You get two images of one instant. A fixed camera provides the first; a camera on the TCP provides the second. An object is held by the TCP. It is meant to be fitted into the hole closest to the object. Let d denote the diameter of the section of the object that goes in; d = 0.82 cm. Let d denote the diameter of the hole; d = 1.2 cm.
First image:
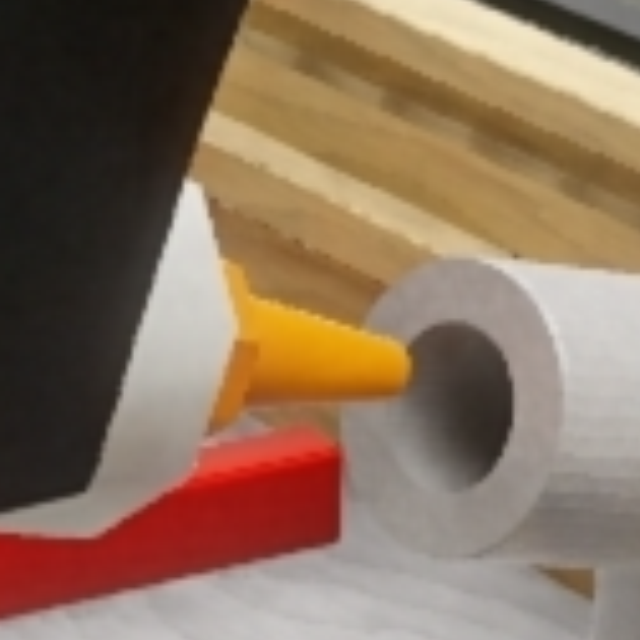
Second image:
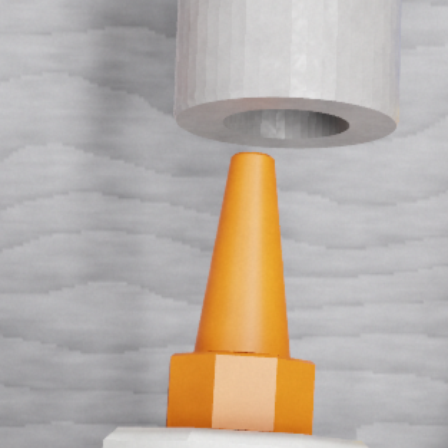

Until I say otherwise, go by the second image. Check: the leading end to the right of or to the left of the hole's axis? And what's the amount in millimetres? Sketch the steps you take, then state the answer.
Leading end at (252, 155), hole at (286, 124)
Gap along the axis ≈ 3.4 mm
Pushed straight in, it lands at (254, 119)
Its miss has a component of 32.0 px to the left
Scale that way ≈ 10.67 px/mm
Offset = 32.0 / 10.67 = 3.0 mm
Answer: 3.0 mm left
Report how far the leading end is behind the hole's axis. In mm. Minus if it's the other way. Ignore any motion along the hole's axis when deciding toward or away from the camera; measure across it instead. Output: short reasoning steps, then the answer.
The second image: leading end at (252, 155), hole at (286, 124)
The first image: leading end at (390, 370), hole at (449, 407)
Let g be the gap along the axis, d the offset away from the second image's camera, and s the offset to the right in the second image
s ≈ -3.0 mm
In the second image it looks 3.0 mm out along the axis: 0.97 g + 0.23 d = 3.0
In the first image it looks -2.2 mm across the axis (down is positive): 0.98 d + 0.22 s = -2.2
Solving: g = 3.5 mm, d = -1.6 mm
Answer: -1.6
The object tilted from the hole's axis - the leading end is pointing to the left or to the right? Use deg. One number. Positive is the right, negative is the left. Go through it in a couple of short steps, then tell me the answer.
Leading end at (252, 155)
20 mm back along its center line: (241, 370)
If it were straight, that would be at (245, 371)
The difference has a component of 4.6 px to the left
At about 10.94 px/mm, that's 4.6 / 10.94 = 0.4 mm
Its rear end leans asin(0.4 / 20) = 1° that way, so its leading end points to the right
Answer: +1
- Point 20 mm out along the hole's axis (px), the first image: (244, 390)
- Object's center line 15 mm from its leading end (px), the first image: (234, 352)
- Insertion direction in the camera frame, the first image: [0.67, 0.06, 0.74]
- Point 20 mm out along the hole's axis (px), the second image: (279, 336)
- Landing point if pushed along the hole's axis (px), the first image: (424, 373)
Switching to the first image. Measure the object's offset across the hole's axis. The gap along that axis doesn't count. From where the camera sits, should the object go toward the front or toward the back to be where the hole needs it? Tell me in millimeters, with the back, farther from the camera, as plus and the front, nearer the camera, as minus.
-2.6 mm
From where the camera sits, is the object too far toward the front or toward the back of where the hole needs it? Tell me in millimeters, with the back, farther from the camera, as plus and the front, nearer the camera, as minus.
+2.6 mm
